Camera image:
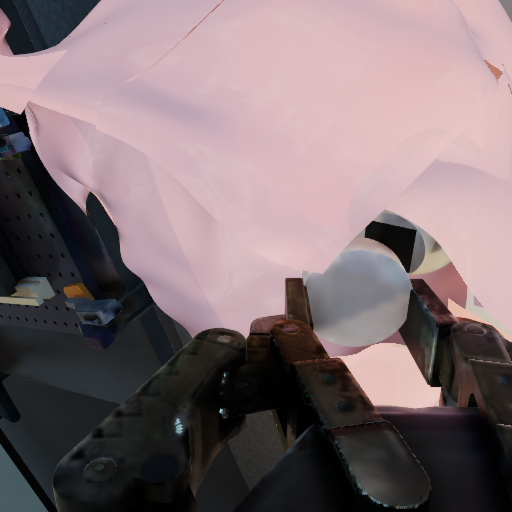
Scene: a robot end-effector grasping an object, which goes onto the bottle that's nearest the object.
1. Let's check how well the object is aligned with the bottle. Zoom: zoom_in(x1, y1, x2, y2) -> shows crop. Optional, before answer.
zoom_in(250, 190, 460, 400)
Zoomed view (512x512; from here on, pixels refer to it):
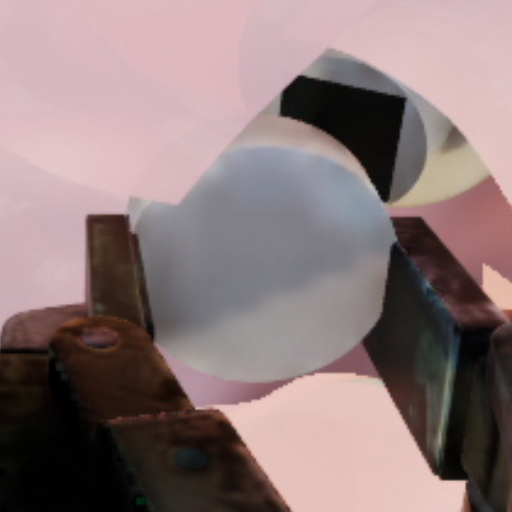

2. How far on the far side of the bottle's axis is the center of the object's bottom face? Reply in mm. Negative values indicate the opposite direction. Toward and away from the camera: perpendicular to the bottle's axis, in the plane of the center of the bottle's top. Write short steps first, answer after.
Leading end at (249, 232), bottle at (335, 138)
Gap along the axis ≈ 32.6 mm
Pushed straight on, it lands at (314, 138)
Its miss has a component of 11.6 px further from the camera
Scale that way ≈ 4.9 px/mm
Offset = 11.6 / 4.9 = 2.4 mm
=> 2.4

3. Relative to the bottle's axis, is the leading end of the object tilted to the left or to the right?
left

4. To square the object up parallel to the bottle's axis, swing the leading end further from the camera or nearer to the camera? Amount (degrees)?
19° nearer
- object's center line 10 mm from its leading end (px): (258, 263)
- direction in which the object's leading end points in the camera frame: [0.08, -0.39, 0.92]
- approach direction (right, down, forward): [0.51, -0.46, 0.73]
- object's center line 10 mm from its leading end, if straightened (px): (226, 266)
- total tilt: 28°
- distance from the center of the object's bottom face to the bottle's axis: 3.9 mm
